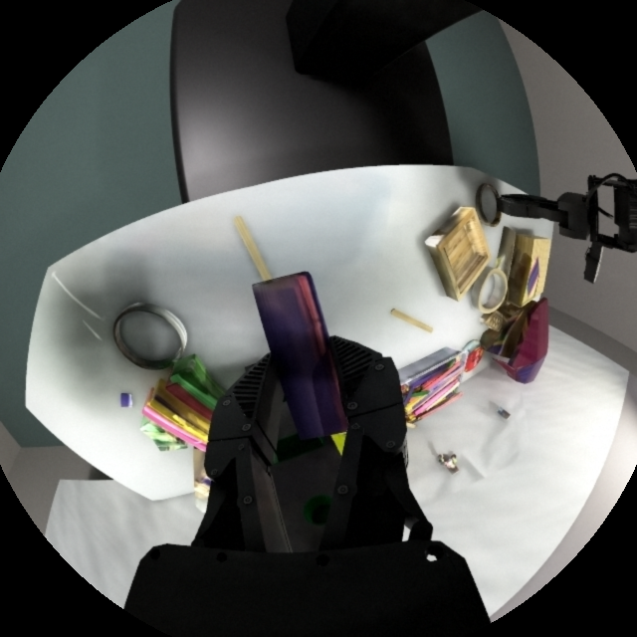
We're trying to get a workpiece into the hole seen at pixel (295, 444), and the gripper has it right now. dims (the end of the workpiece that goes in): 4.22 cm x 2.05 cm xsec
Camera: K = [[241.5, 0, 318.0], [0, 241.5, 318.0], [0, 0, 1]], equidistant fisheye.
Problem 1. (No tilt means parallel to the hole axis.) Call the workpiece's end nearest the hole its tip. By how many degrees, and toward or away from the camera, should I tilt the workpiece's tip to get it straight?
13 degrees, away from the camera.

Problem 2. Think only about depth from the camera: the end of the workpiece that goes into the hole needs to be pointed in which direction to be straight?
Away from the camera

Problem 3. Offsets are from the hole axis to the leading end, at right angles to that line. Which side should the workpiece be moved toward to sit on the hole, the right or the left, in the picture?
left

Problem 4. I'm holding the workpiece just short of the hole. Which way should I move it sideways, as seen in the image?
Left.

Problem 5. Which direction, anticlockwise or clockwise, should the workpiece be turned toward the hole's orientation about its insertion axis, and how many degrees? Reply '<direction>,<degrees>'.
anticlockwise,16
